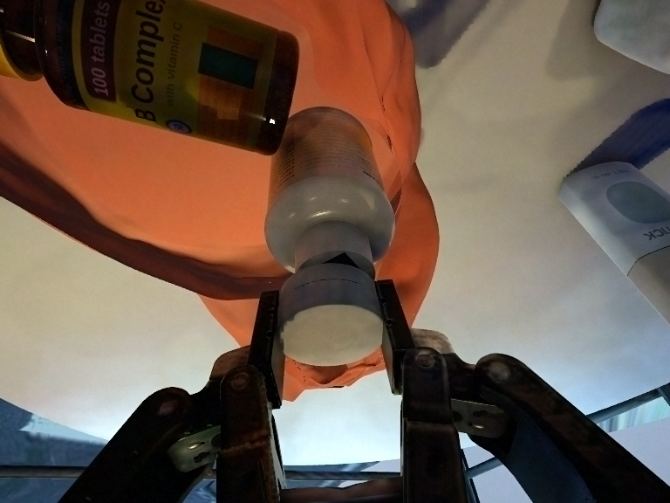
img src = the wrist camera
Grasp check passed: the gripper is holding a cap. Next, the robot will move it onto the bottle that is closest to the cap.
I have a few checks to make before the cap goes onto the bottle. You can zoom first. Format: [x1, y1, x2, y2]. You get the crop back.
[250, 180, 430, 360]
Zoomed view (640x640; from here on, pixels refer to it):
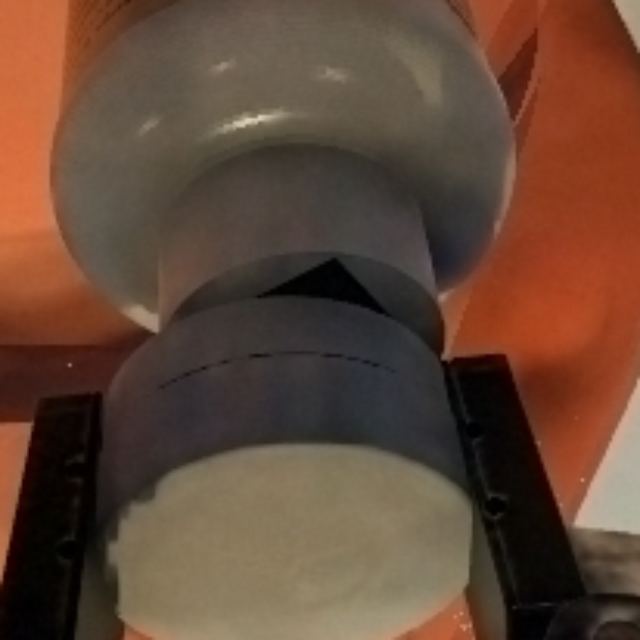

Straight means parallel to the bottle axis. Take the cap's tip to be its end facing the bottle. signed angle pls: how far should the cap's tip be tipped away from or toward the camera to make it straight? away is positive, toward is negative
-2°

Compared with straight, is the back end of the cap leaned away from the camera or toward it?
Toward the camera

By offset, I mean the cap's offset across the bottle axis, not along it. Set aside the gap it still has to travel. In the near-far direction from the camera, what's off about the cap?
It's too far from the camera.

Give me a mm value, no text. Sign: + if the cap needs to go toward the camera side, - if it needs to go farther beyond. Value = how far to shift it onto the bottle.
7.4

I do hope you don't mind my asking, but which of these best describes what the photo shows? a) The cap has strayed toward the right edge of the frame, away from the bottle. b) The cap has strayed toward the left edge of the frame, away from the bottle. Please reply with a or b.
b

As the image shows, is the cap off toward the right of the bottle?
No

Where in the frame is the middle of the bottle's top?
(303, 352)

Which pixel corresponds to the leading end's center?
(278, 417)

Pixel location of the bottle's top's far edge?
(311, 438)

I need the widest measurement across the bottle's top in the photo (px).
287

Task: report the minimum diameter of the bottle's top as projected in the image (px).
183

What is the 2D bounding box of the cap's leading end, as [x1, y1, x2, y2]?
[104, 296, 449, 517]

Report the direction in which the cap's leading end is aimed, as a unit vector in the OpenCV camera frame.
[-0.07, -0.69, 0.72]

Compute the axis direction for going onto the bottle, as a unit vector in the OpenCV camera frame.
[-0.09, -0.71, 0.70]

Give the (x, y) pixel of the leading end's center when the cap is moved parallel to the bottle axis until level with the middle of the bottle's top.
(276, 398)

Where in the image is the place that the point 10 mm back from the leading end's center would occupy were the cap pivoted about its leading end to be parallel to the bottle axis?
(285, 493)

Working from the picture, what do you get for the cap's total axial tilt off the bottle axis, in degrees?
2
